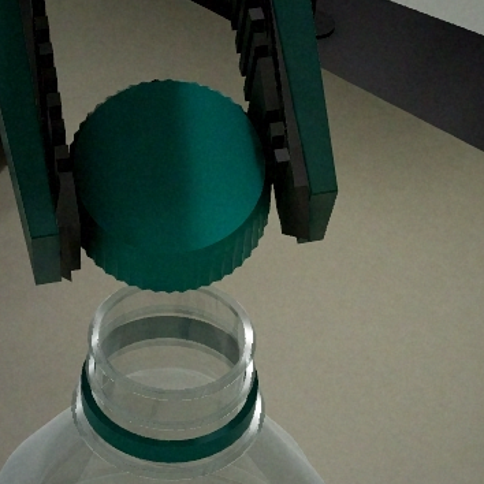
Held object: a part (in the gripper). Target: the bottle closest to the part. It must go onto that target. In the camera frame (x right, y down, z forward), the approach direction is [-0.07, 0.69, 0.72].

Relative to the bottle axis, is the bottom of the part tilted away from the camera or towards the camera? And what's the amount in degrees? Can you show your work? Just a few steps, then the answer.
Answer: If it were straight, the part would be seen about 47° from end-on
It's seen about 26° from end-on
Its tail end leans 47 - 26 = 21° towards the camera, so its bottom points away from the camera
=> Away, 21°
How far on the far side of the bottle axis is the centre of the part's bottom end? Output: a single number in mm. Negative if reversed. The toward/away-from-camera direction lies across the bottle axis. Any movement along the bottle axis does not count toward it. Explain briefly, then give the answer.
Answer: Bottom at [168, 199], bottle at [172, 333]
Gap along the axis ≈ 27.9 mm
Pushed straight on, it lands at [162, 322]
Its miss has a component of 10.5 px away from the camera
Scale that way ≈ 4.37 px/mm
Offset = 10.5 / 4.37 = 2.4 mm
=> 2.4
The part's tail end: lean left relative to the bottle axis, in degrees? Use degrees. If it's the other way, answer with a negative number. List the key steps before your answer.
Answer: Bottom at [168, 199]
10 mm back along its center line: [169, 171]
If it were straight, that would be at [170, 152]
The difference has a component of 0.6 px left
At about 6.54 px/mm, that's 0.6 / 6.54 = 0.1 mm
Its tail end leans asin(0.1 / 10) = 1° that way, so its bottom points right
=> 1
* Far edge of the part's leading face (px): [173, 109]
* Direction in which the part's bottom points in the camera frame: [-0.06, 0.38, 0.92]
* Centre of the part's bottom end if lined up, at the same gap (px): [179, 211]
